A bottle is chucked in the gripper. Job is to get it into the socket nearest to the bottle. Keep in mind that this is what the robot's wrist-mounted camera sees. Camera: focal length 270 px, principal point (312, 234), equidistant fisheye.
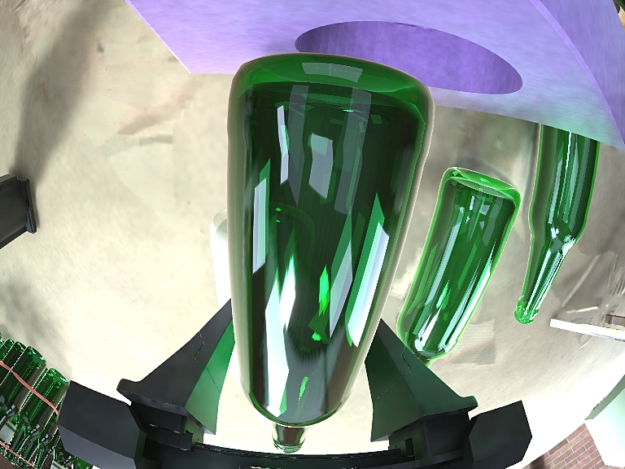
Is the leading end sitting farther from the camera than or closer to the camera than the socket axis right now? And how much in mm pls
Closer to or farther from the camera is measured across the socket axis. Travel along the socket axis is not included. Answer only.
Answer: farther, 5.5 mm

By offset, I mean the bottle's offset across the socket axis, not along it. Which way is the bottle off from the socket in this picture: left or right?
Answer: left

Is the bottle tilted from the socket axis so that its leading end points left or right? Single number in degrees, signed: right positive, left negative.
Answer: 0
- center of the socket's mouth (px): (408, 64)
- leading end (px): (336, 72)
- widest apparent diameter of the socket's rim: 231 px
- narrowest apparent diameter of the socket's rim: 58 px
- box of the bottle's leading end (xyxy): [243, 49, 427, 89]
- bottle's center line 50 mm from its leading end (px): (318, 213)
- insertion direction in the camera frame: [0.11, -0.90, -0.42]
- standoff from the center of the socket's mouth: 5.3 mm
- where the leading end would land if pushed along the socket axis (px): (337, 57)
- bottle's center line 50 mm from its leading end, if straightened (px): (318, 213)
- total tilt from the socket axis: 0 deg
